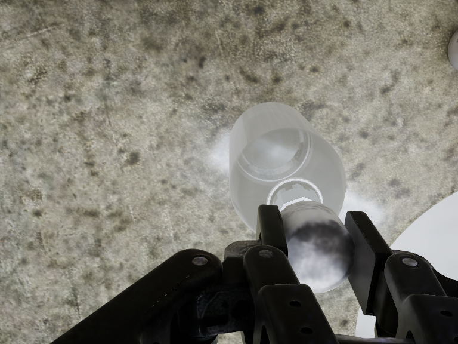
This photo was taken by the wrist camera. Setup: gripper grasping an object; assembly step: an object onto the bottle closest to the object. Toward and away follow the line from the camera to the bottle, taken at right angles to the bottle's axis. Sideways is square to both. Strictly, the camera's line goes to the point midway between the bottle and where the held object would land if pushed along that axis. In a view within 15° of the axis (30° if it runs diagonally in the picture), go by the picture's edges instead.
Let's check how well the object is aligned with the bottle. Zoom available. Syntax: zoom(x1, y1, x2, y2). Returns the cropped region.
zoom(180, 130, 330, 280)
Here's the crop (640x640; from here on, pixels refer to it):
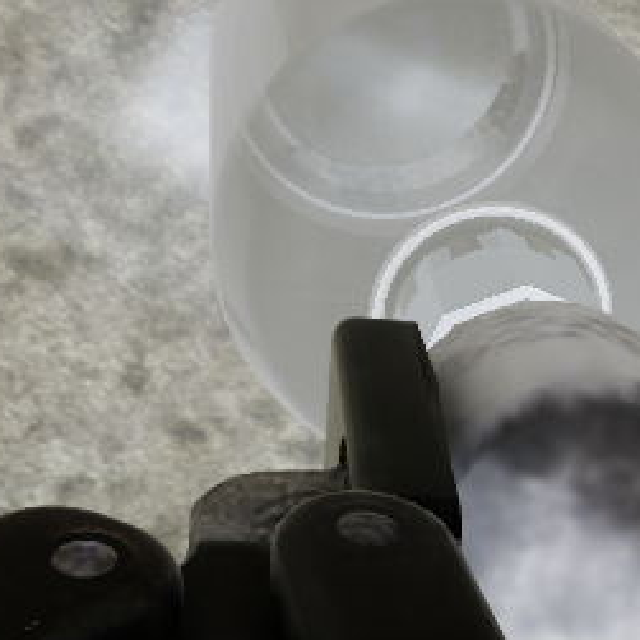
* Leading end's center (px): (541, 448)
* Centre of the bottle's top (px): (519, 392)
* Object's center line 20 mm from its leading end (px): (579, 537)
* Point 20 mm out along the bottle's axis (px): (551, 474)
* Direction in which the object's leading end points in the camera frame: [0.01, -0.22, 0.97]
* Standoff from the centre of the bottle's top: 20 mm
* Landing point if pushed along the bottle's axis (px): (509, 369)
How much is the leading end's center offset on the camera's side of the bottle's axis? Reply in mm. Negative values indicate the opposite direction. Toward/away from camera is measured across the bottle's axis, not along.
3
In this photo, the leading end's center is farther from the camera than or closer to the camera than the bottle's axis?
Closer
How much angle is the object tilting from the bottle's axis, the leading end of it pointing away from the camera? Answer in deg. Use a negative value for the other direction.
3
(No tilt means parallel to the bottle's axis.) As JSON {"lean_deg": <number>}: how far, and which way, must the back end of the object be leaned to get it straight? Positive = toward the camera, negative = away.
{"lean_deg": -3}
